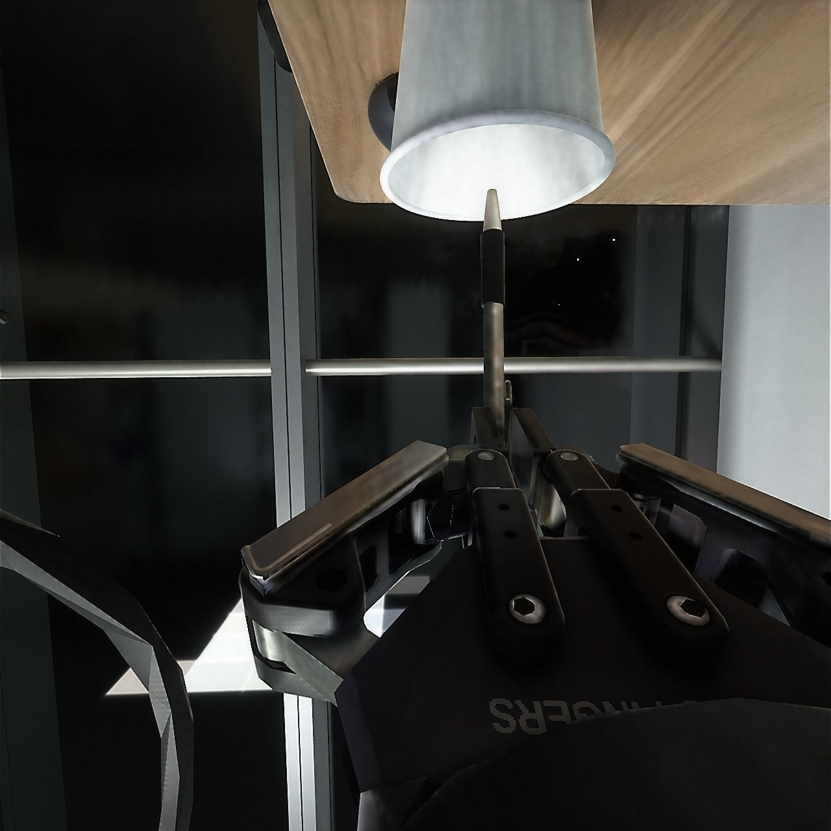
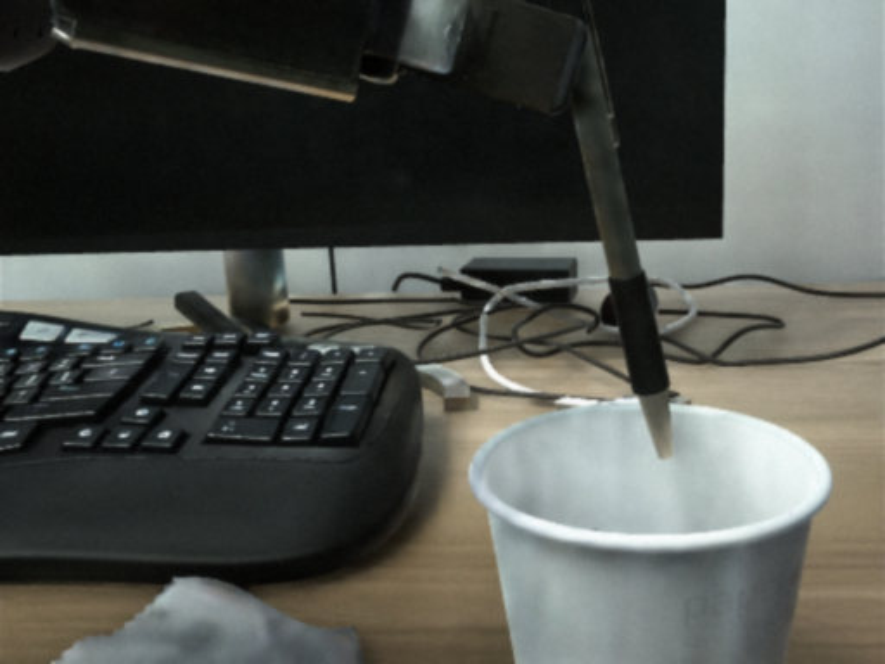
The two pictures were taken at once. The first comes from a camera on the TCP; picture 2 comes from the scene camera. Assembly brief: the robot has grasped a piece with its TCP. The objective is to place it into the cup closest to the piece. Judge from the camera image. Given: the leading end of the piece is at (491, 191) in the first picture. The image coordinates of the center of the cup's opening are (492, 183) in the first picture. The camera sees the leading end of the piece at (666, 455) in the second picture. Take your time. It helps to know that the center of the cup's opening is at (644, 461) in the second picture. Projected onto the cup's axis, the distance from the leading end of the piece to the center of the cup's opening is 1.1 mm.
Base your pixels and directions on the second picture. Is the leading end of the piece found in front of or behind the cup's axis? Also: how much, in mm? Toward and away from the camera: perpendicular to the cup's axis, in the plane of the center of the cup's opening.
Behind, 1.2 mm
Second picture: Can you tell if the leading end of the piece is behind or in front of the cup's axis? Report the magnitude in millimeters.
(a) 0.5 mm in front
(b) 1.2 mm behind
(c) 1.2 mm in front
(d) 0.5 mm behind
b
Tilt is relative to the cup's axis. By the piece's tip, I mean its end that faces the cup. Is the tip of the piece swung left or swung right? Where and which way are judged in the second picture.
It's swung right.
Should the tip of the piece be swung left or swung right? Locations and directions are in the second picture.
It should be swung left.
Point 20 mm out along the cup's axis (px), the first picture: (492, 235)
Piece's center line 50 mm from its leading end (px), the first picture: (493, 309)
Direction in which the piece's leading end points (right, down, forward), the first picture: [0.01, -0.99, 0.12]
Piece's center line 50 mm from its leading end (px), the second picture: (624, 268)
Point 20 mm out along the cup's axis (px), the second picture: (644, 385)
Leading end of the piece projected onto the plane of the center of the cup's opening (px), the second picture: (666, 459)
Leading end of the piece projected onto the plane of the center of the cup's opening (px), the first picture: (491, 188)
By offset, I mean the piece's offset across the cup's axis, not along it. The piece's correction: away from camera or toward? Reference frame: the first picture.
Toward the camera.
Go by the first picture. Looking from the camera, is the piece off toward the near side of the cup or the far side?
Far side
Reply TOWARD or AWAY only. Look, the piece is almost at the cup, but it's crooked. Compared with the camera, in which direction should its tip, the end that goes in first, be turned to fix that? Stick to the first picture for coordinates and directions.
TOWARD
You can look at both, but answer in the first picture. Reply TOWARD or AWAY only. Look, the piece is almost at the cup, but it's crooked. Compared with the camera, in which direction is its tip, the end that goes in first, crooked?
AWAY
